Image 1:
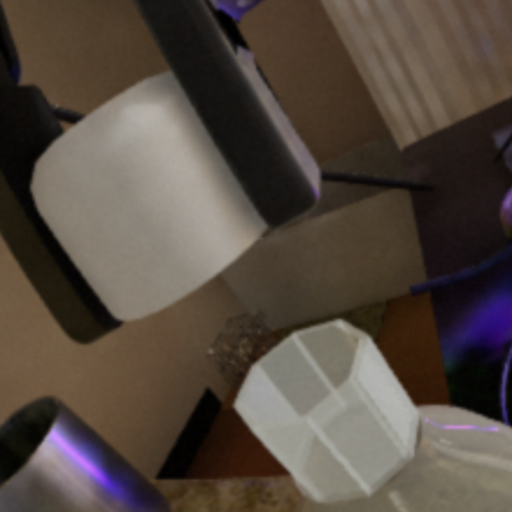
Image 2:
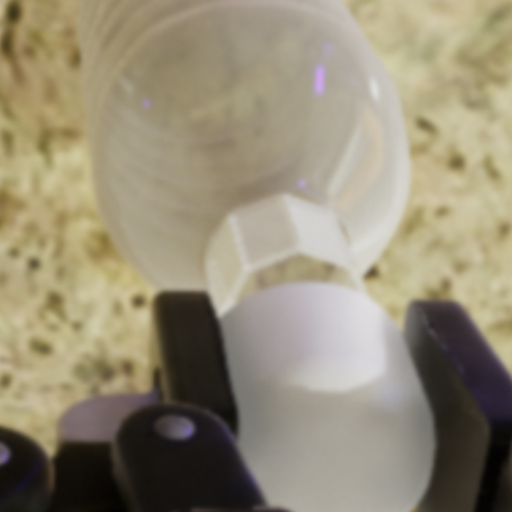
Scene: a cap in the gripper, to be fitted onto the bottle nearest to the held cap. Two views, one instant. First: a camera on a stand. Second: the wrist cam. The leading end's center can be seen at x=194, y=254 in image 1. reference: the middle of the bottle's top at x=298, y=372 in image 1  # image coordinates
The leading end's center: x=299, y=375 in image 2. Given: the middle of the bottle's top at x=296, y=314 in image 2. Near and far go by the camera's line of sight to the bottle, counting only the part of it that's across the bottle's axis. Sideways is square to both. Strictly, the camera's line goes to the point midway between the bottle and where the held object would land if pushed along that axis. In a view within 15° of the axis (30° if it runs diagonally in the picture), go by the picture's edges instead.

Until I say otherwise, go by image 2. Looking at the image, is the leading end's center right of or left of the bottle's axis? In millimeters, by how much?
2.1 mm left
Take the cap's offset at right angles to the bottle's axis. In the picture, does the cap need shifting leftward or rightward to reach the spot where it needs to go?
It needs shifting rightward.
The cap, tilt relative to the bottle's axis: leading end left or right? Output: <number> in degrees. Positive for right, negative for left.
1
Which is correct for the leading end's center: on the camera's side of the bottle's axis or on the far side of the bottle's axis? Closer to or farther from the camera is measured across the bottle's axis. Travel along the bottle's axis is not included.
camera's side
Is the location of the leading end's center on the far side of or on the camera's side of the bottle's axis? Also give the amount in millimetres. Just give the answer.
4.2 mm to the camera's side
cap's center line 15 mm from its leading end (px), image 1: x=133, y=164
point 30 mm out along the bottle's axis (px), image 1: x=180, y=204
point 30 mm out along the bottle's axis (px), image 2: x=332, y=428
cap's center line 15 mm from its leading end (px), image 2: x=317, y=439
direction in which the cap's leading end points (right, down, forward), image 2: [0.02, -0.52, 0.85]
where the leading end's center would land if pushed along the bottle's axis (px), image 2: x=275, y=295
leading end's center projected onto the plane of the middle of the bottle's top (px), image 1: x=278, y=369
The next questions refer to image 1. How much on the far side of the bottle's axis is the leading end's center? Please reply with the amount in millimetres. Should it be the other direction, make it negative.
4.2
